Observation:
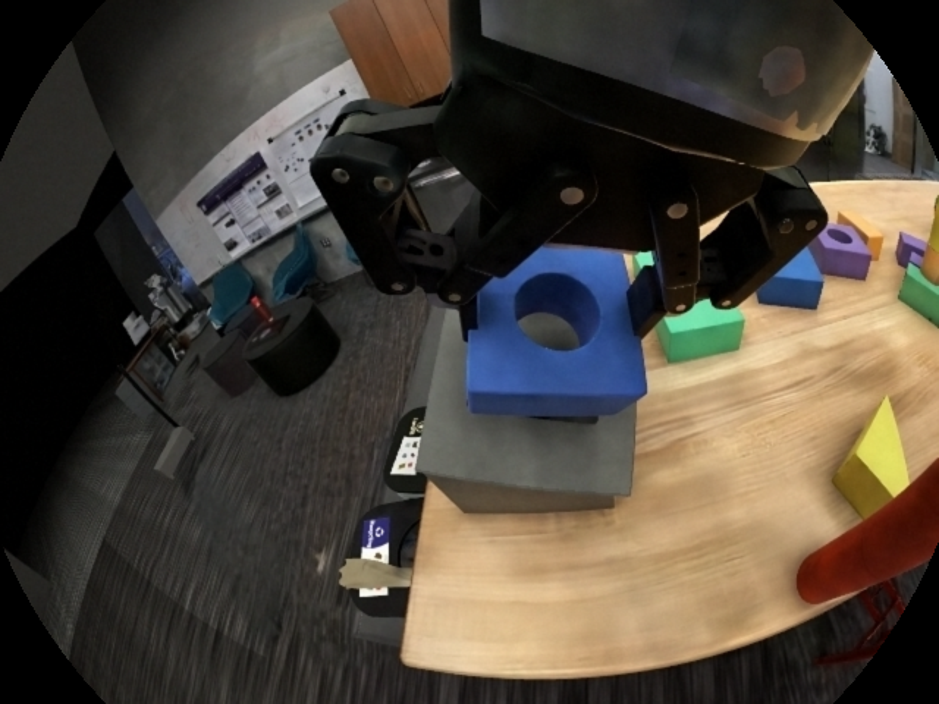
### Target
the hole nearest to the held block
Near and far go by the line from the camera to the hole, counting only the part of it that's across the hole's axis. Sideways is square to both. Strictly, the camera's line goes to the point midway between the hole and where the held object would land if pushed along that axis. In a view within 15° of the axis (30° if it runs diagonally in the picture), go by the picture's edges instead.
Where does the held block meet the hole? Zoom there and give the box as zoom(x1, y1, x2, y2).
zoom(400, 220, 640, 460)
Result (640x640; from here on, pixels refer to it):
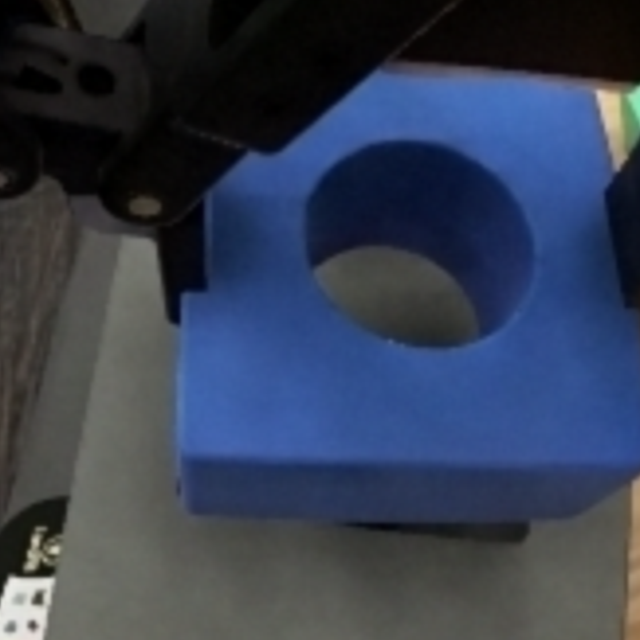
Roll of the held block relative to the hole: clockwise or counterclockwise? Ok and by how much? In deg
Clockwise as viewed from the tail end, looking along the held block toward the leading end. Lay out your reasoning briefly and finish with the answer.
Across its leading end, its midline runs from (189, 328) to (564, 340)
Matched to the hole, that would run from (191, 308) to (565, 359)
So it's rolled about 6° counterclockwise
Answer: 6° counterclockwise
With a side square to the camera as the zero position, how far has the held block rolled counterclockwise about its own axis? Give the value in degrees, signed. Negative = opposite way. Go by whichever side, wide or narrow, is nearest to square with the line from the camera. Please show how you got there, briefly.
Across its leading end, its midline runs from (189, 328) to (564, 340)
Square to the camera, that would run from (206, 263) to (558, 406)
So it's rolled about 22° counterclockwise
Answer: 22
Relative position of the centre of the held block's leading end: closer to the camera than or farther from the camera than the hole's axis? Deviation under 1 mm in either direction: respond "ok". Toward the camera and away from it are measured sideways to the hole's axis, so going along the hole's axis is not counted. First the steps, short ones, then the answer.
Leading end at (382, 334), hole at (372, 358)
Gap along the axis ≈ 25.4 mm
Pushed straight in, it lands at (364, 377)
Its miss has a component of 20.2 px closer to the camera
Scale that way ≈ 4.15 px/mm
Offset = 20.2 / 4.15 = 4.9 mm
Answer: closer
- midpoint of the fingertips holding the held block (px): (398, 297)
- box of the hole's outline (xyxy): [173, 189, 537, 547]
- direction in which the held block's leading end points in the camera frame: [0.03, 0.39, 0.92]
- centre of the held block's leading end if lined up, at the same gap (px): (391, 313)
